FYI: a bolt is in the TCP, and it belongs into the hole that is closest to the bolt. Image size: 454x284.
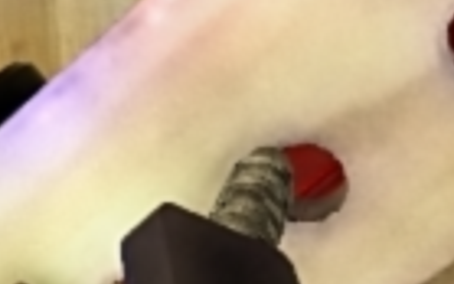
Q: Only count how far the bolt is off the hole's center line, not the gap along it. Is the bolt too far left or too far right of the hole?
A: left

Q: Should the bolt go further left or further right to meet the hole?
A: right

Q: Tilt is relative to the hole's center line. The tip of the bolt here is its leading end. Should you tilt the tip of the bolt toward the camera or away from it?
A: away

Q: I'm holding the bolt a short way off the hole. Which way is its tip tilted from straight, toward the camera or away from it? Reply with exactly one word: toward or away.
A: toward

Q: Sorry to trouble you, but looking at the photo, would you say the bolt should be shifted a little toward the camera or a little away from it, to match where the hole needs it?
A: away
